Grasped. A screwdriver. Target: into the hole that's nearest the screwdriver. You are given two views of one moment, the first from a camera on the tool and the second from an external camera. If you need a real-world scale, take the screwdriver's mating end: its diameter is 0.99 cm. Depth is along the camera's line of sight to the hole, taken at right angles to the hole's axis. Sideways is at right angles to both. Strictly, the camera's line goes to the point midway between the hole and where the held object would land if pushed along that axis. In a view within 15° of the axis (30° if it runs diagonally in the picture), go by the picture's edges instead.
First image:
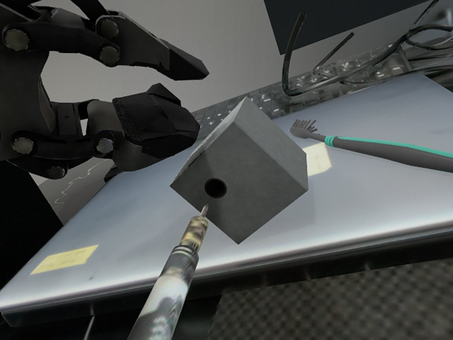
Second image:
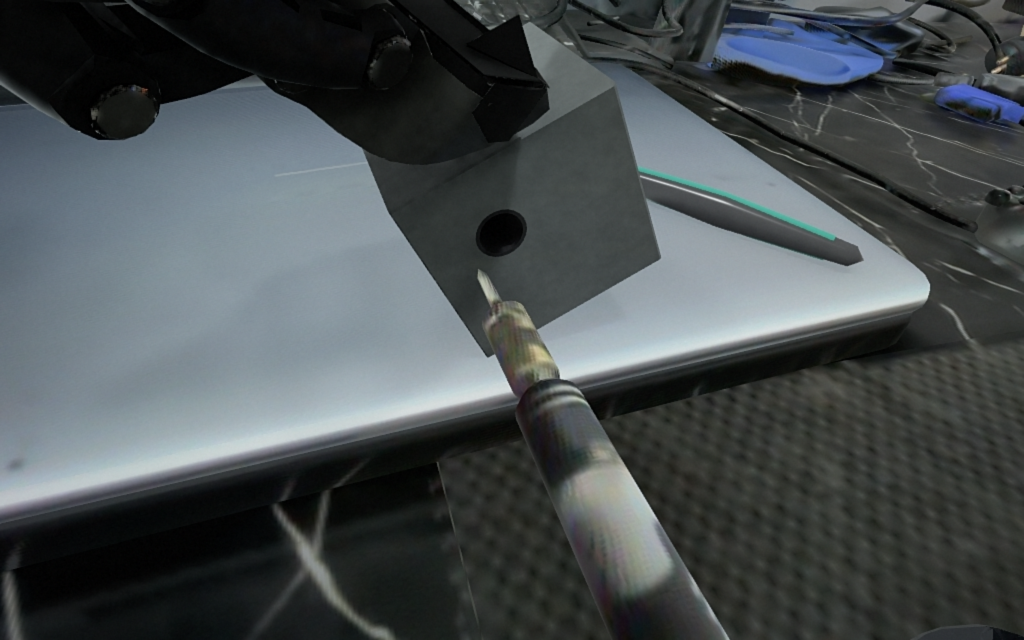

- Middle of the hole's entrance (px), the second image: [501, 233]

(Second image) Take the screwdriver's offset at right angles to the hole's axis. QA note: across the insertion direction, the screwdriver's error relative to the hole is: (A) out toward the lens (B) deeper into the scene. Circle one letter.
B

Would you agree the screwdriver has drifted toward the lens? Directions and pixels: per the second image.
No
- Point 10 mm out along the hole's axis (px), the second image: [516, 256]
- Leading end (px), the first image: [207, 204]

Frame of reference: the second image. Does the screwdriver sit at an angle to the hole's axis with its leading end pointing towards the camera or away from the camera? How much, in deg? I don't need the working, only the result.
Towards, 1 degree

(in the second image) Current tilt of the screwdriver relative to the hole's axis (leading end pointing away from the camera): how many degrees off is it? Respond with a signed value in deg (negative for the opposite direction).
-1
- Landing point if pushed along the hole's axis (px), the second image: [473, 259]
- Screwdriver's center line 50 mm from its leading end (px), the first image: [181, 265]
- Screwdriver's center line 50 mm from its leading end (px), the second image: [560, 429]
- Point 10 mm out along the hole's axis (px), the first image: [211, 197]
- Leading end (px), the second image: [478, 268]

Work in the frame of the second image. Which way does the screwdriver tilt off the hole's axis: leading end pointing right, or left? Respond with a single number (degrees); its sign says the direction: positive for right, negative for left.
1
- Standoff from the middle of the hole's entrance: 3.9 mm
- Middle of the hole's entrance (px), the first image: [215, 188]

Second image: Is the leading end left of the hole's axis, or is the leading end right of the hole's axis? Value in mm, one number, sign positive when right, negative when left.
-9.0
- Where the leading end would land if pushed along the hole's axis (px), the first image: [209, 200]

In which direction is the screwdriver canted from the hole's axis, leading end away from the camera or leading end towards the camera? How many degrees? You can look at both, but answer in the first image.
Towards, 1 degree

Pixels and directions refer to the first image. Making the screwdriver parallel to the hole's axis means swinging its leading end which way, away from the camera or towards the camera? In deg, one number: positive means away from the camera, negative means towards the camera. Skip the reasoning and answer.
1

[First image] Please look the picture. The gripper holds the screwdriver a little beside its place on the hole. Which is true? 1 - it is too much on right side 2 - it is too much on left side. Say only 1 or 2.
2

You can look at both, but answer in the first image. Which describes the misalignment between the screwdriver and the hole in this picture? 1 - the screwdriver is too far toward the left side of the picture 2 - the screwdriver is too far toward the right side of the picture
1
